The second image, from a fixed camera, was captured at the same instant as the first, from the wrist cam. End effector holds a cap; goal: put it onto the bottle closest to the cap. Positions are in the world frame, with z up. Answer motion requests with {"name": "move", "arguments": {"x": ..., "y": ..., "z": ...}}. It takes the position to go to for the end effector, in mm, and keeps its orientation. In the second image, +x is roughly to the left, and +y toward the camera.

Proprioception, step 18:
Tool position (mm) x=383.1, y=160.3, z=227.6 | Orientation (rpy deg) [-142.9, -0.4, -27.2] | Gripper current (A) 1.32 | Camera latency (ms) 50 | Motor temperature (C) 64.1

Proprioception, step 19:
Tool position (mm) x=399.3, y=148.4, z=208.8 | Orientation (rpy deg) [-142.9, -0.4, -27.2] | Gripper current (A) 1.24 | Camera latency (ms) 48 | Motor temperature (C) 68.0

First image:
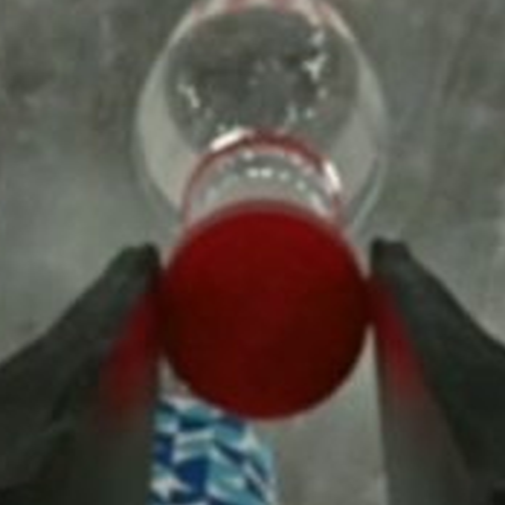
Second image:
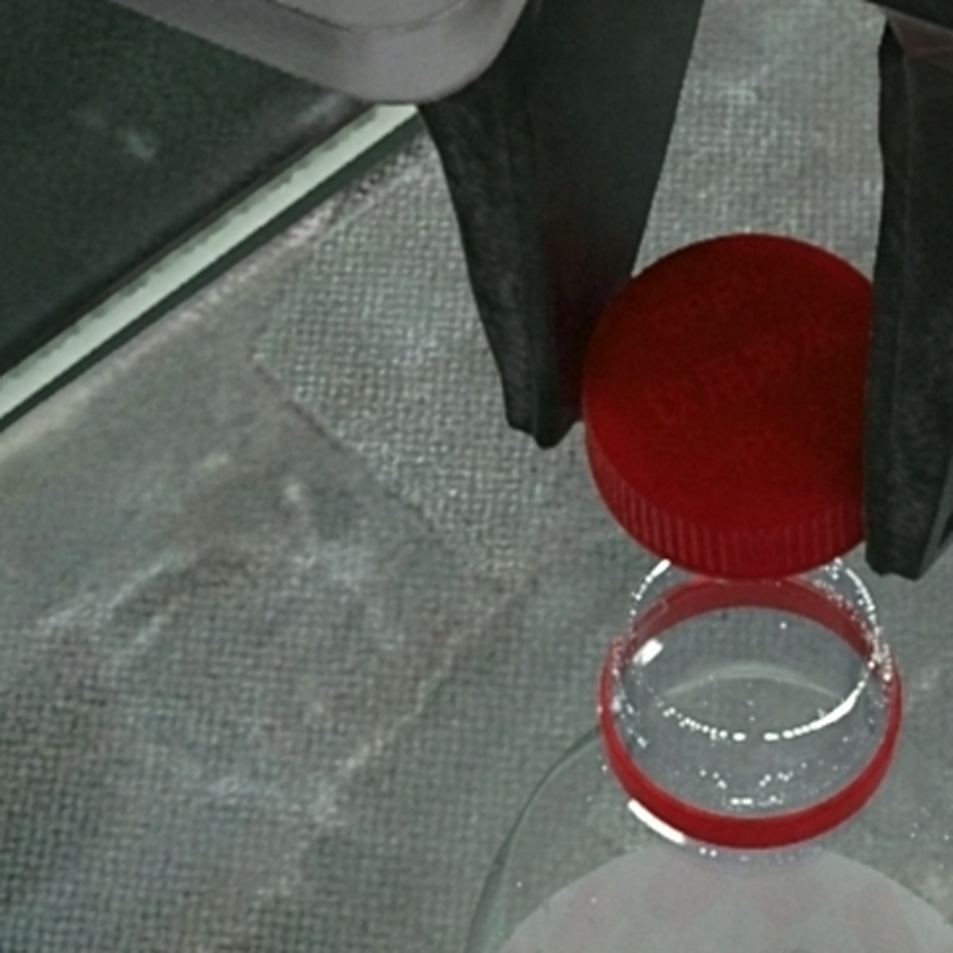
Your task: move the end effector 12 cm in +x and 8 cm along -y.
{"name": "move", "arguments": {"x": 519.3, "y": 68.4, "z": 208.8}}

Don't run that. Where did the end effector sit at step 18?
x=383.1, y=160.3, z=227.6

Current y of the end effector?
148.4 mm

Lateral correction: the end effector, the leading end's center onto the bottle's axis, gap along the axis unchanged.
{"name": "move", "arguments": {"x": 398.4, "y": 147.1, "z": 208.8}}
